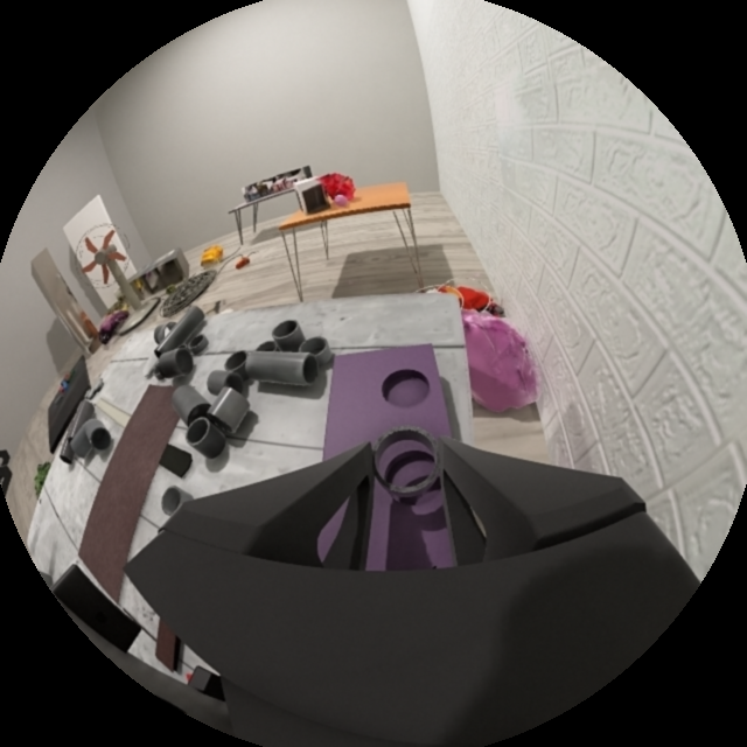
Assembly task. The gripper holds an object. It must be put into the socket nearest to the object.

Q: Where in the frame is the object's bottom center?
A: (406, 465)

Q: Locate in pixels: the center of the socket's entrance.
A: (413, 476)

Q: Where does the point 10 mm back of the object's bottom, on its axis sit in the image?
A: (405, 458)

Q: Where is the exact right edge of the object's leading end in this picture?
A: (438, 460)

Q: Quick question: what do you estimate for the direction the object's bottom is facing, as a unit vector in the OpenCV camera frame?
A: [0.16, 0.59, 0.79]

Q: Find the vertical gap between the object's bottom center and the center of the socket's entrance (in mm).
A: 14.7 mm

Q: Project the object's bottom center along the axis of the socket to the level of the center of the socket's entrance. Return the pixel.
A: (408, 477)

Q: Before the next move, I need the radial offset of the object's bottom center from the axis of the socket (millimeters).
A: 2.4 mm
